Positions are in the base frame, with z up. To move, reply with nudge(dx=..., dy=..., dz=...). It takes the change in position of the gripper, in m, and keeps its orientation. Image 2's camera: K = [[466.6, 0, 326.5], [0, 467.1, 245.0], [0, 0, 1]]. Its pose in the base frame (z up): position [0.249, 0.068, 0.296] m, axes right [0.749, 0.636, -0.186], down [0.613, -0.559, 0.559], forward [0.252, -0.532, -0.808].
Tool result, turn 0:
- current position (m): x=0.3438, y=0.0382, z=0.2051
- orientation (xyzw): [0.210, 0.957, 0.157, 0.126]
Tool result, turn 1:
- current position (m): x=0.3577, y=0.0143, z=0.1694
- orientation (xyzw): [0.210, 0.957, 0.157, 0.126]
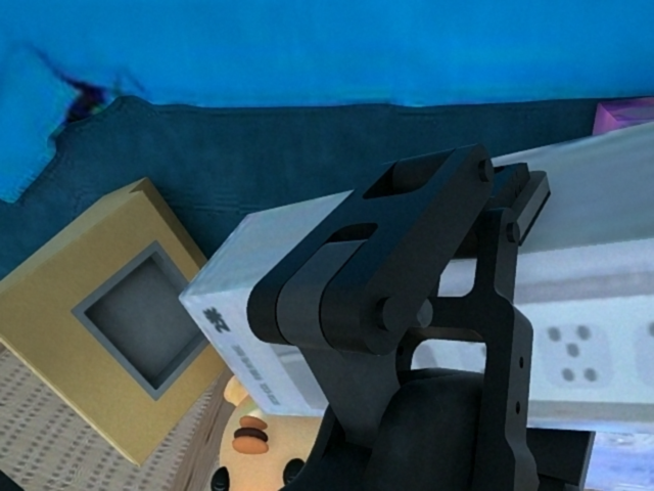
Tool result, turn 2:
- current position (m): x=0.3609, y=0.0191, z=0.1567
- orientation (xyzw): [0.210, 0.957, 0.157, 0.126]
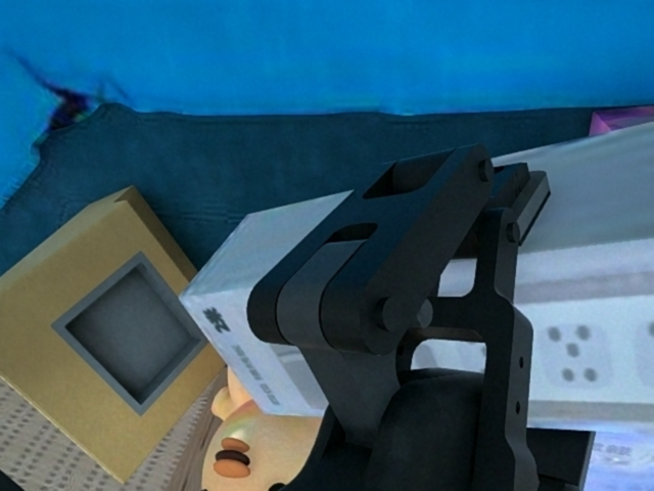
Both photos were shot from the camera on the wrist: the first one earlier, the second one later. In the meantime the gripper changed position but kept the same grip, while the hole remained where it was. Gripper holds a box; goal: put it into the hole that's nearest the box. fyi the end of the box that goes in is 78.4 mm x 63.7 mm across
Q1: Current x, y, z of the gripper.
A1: x=0.3609, y=0.0191, z=0.1567

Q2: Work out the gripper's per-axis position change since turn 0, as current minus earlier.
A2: x=0.0171, y=-0.0191, z=-0.0484

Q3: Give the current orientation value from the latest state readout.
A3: [0.210, 0.957, 0.157, 0.126]

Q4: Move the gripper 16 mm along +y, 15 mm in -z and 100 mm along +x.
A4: nudge(dx=0.1000, dy=0.0160, dz=-0.0150)
